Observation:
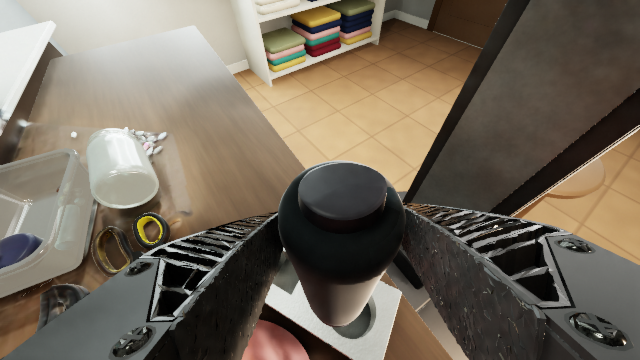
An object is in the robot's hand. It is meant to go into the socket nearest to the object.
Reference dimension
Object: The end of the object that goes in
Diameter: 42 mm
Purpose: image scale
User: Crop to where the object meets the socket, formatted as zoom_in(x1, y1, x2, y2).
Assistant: zoom_in(200, 110, 450, 360)
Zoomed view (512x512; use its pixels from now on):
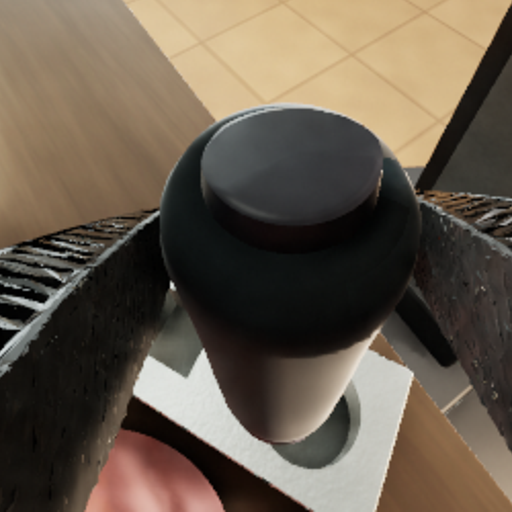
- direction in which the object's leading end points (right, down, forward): [0.04, 0.69, 0.73]
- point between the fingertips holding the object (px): (283,214)
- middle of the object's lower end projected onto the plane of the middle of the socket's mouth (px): (276,397)
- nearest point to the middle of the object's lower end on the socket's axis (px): (314,397)
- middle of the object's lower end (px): (278,387)
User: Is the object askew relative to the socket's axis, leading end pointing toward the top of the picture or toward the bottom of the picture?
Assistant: down
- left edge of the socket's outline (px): (257,406)
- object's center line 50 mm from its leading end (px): (280,338)
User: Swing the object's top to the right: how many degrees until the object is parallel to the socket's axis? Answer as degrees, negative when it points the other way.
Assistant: 0.5
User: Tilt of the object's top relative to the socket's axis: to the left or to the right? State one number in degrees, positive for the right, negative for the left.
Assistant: -0.5
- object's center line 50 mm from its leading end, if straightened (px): (283,359)
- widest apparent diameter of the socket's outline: 120 px
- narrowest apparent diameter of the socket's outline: 102 px
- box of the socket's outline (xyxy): [257, 350, 360, 469]
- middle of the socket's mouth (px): (309,406)
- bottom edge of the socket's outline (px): (313,469)
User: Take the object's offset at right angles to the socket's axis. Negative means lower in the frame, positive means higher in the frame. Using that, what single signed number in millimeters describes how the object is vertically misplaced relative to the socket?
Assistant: +3 mm
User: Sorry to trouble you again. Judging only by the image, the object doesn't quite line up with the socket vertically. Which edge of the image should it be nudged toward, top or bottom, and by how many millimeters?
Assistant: Bottom, 3 mm
